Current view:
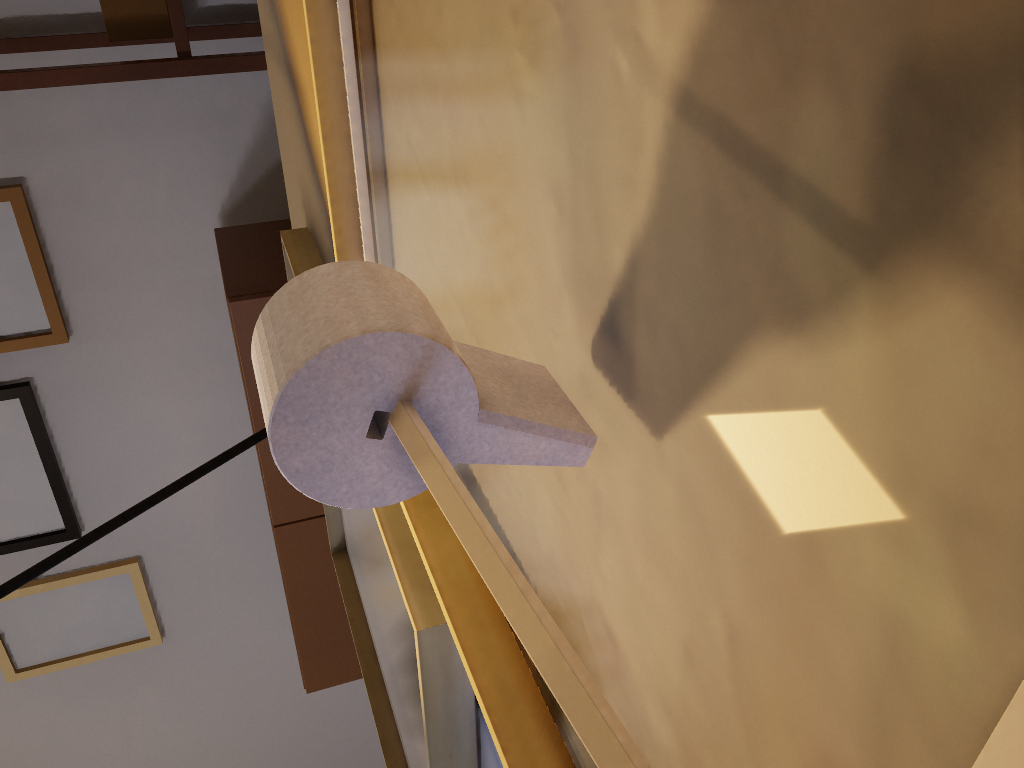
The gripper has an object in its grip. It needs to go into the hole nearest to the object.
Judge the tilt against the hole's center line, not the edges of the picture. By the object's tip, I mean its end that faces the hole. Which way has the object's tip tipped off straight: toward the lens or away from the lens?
Toward the lens, by 2°.
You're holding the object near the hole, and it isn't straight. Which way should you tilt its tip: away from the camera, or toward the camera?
away
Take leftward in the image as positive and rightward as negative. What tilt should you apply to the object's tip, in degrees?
-6°
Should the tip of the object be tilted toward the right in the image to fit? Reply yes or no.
yes
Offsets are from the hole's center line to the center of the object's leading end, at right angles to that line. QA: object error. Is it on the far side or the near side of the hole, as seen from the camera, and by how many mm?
Near side, 1 mm
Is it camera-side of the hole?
Yes.
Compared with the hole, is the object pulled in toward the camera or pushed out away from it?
Pulled in
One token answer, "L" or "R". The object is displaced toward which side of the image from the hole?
R
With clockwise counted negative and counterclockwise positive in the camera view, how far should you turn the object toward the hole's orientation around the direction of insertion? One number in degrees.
+10°
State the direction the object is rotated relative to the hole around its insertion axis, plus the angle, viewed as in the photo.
clockwise, 10°
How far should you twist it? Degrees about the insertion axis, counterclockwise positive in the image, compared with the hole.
+10
